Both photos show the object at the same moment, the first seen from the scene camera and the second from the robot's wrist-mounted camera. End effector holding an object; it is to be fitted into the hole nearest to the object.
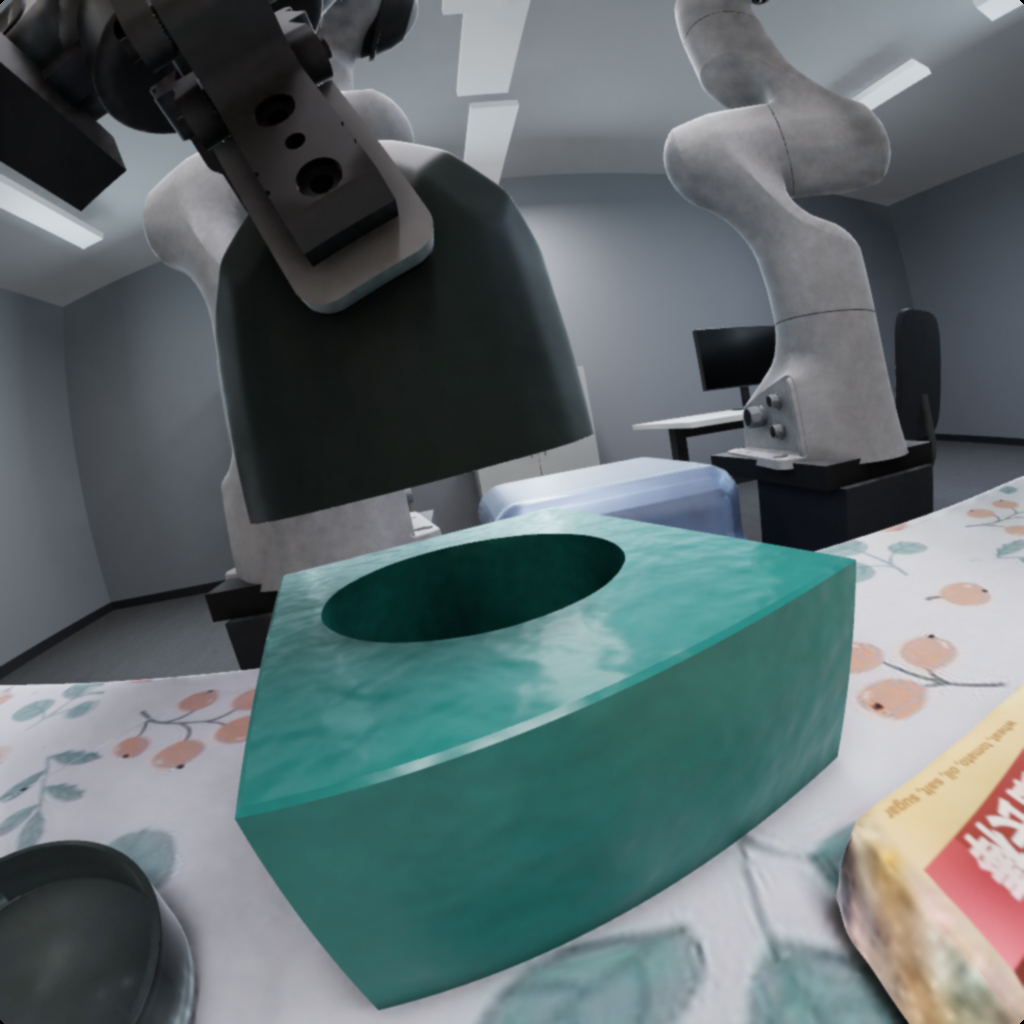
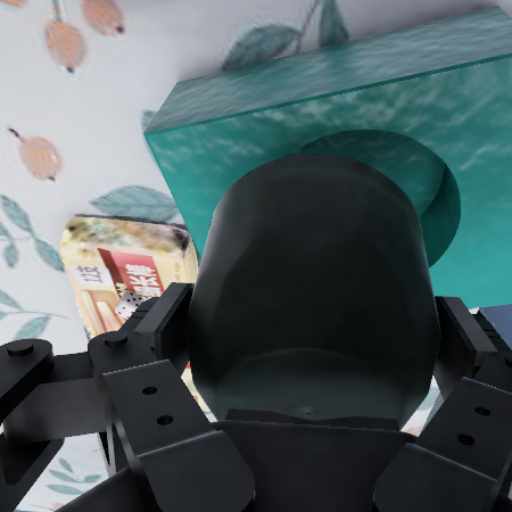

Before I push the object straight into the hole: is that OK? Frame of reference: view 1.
Not yet. Swing the object's rear end 3 degrees right, pivoting on its leading end. Move the object 6.7 mm right and 17.7 mm away from the camera. Then slide it straight in.
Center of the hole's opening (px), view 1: (470,575)
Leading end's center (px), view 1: (421,473)
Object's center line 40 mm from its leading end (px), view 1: (380,301)
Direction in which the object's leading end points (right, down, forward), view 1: [0.23, 0.96, 0.16]
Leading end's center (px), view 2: (314,253)
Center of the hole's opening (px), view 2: (358,221)
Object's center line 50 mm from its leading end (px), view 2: (310,358)
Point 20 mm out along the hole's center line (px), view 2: (360,252)
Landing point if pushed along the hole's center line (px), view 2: (316,206)
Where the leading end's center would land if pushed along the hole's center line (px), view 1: (448,601)
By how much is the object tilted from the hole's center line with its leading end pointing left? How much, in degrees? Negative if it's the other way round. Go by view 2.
+1
